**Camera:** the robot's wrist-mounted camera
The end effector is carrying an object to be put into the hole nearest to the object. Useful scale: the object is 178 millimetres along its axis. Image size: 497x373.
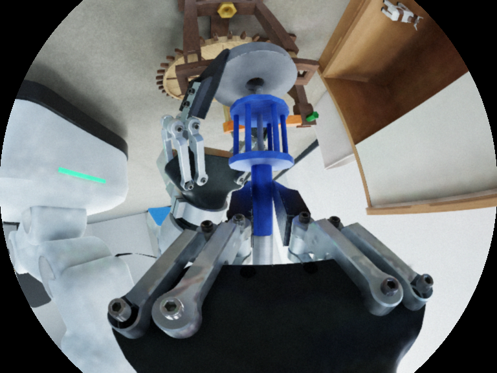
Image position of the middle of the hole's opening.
(255, 84)

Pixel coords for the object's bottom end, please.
(258, 86)

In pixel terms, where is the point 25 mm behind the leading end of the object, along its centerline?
(259, 108)

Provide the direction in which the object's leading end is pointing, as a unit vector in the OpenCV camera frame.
[-0.01, -1.00, 0.09]

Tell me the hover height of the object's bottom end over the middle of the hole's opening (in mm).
1.0

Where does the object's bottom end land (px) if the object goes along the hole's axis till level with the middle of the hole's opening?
(257, 85)

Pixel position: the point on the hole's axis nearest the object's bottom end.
(255, 85)

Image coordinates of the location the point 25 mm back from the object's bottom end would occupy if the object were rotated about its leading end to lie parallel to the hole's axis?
(265, 107)

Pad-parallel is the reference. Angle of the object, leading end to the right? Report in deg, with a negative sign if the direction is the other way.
0

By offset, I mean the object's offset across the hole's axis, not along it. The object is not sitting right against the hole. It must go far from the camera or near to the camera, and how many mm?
Near to the camera, by 2.9 mm.

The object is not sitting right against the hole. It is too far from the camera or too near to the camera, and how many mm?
Too far from the camera, by 2.9 mm.

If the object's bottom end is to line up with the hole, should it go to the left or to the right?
Left

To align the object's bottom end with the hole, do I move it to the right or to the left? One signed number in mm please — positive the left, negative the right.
1.7
